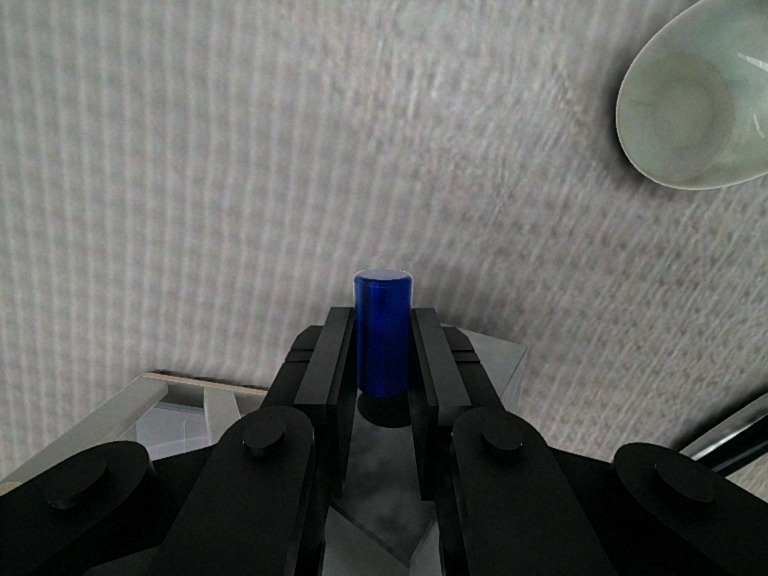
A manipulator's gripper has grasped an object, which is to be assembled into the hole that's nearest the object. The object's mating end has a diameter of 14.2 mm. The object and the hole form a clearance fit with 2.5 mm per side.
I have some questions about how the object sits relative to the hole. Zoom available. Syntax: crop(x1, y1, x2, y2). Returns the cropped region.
crop(250, 240, 470, 460)
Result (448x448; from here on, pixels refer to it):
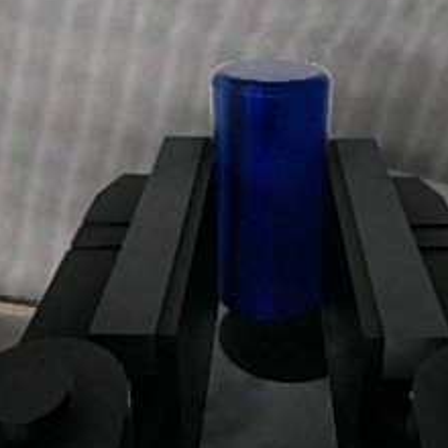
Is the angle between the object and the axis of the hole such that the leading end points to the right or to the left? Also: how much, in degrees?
Right, 1°
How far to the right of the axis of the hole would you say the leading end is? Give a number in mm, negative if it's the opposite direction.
-2.9
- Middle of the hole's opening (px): [288, 332]
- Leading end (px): [268, 288]
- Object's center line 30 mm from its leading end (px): [271, 70]
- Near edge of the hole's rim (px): [287, 383]
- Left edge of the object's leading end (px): [216, 286]
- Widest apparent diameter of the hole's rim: 141 px
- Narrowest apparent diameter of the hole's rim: 91 px
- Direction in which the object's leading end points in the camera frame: [-0.01, 0.96, 0.27]
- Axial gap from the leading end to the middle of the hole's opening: 7.1 mm
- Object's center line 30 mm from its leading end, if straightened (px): [274, 71]
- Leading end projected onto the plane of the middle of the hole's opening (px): [267, 333]
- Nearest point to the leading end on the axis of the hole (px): [289, 287]
